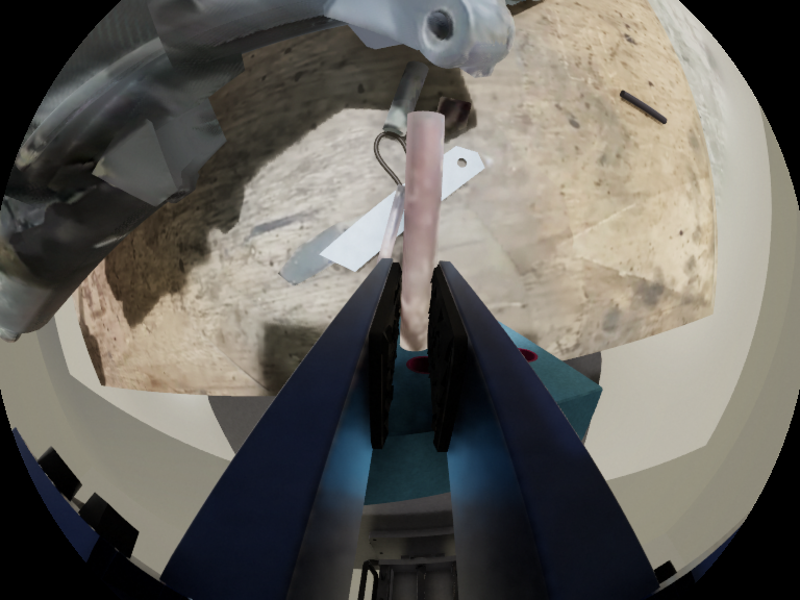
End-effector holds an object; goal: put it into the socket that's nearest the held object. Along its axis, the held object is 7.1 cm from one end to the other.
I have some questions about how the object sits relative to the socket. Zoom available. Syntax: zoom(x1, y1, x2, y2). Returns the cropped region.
zoom(280, 230, 490, 440)
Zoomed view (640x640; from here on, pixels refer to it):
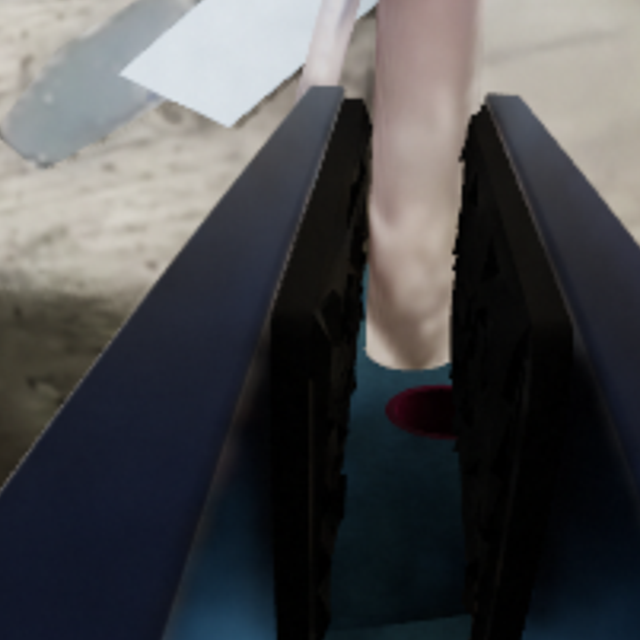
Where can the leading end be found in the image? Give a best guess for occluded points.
(412, 347)
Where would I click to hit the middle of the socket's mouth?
(448, 411)
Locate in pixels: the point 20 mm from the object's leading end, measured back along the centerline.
(423, 175)
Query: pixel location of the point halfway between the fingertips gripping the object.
(409, 215)
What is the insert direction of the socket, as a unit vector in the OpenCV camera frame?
[-0.05, 0.97, 0.25]
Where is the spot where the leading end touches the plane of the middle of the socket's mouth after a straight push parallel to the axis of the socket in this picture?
(409, 394)
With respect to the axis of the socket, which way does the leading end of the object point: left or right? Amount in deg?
0.1° right
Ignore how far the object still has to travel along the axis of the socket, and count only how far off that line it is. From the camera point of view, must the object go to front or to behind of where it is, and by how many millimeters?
To front, 3 mm
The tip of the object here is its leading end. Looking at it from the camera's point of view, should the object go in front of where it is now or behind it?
front
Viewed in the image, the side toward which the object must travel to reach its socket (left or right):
Right
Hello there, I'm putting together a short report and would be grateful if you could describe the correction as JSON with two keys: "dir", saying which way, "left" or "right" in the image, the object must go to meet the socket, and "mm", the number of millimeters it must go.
{"dir": "right", "mm": 4}
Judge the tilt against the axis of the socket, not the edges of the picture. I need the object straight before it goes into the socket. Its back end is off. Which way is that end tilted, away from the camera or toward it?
Toward the camera.
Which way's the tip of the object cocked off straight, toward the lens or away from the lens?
Away
